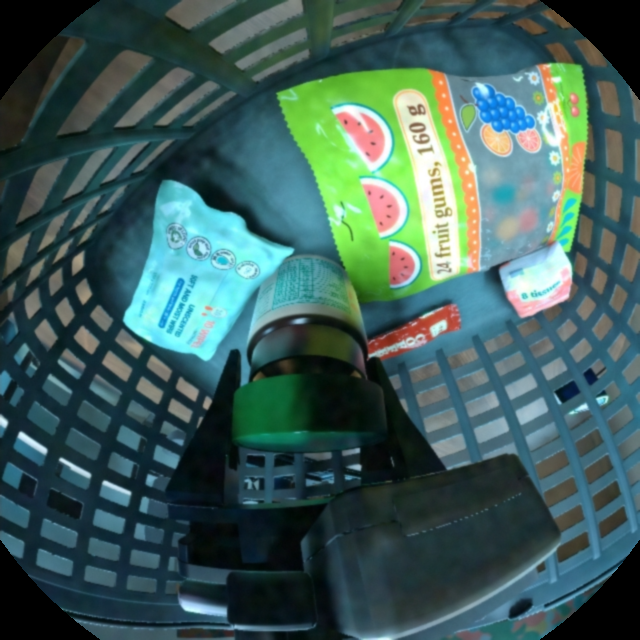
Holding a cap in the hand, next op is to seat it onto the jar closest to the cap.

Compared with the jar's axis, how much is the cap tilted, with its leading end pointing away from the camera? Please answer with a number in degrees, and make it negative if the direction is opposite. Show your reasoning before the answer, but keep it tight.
If it were straight, the cap would be seen about 60° from end-on
It's seen about 73° from end-on
Its tail end leans 73 - 60 = 13° farther from the camera, so its leading end points closer to the camera
Final answer: -13

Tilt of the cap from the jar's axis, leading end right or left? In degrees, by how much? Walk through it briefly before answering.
Leading end at x=308, y=401
20 mm back along its center line: x=310, y=444
If it were straight, that would be at x=309, y=442
The difference has a component of 0.8 px right
At about 2.38 px/mm, that's 0.8 / 2.38 = 0.3 mm
Its tail end leans asin(0.3 / 20) = 1° that way, so its leading end points left
Final answer: Left, 1°

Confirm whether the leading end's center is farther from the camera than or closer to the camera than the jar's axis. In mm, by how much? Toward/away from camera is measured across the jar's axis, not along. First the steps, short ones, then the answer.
Leading end at x=308, y=401, jar at x=308, y=393
Gap along the axis ≈ 8.5 mm
Pushed straight on, it lands at x=308, y=386
Its miss has a component of 7.0 px closer to the camera
Scale that way ≈ 1.11 px/mm
Offset = 7.0 / 1.11 = 6.3 mm
Final answer: Closer, 6.3 mm

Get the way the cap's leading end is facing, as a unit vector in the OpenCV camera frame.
[-0.05, -0.83, 0.56]

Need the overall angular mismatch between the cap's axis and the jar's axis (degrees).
13°
